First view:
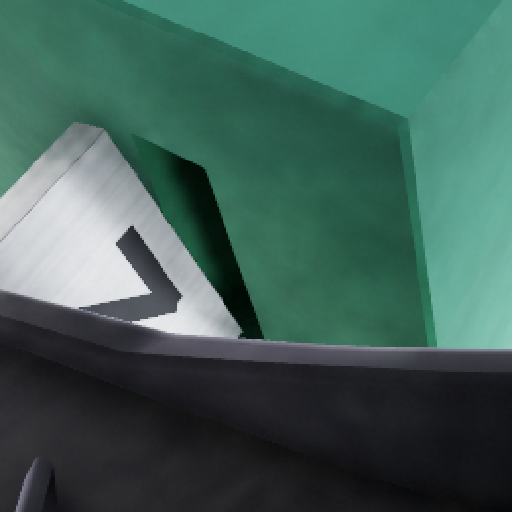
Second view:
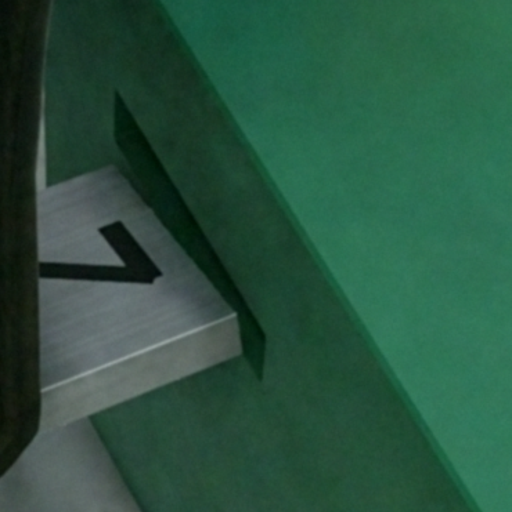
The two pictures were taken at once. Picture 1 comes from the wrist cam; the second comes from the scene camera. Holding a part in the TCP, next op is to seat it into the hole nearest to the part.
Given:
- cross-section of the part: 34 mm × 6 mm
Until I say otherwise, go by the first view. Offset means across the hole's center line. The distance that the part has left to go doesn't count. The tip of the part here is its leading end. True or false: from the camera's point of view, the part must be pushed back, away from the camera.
False
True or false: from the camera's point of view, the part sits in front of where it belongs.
False
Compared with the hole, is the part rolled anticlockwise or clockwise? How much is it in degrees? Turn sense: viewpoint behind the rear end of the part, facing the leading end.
anticlockwise, 19 degrees
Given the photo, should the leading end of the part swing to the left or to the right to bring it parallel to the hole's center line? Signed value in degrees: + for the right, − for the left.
-1
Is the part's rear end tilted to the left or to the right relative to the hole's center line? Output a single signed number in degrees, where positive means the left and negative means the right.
+1
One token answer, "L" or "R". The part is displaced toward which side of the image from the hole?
L
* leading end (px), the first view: [164, 231]
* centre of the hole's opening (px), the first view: [206, 254]
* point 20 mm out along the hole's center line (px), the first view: [95, 386]
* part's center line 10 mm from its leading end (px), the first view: [108, 293]
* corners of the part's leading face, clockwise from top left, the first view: [73, 120], [106, 127], [245, 331], [212, 319]
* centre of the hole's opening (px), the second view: [187, 233]
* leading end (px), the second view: [177, 255]
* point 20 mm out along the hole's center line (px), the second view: [24, 295]
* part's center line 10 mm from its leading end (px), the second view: [97, 285]
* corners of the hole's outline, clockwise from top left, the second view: [114, 86], [266, 336], [261, 385], [113, 138]
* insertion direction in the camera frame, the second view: [0.85, -0.35, 0.38]
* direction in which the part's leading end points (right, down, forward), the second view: [0.86, -0.35, 0.37]
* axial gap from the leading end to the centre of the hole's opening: 0.5 mm
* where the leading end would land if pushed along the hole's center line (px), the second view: [180, 253]
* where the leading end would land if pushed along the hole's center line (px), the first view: [166, 228]
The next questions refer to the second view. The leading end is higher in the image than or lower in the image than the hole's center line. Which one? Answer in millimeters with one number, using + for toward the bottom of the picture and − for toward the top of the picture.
+1.9
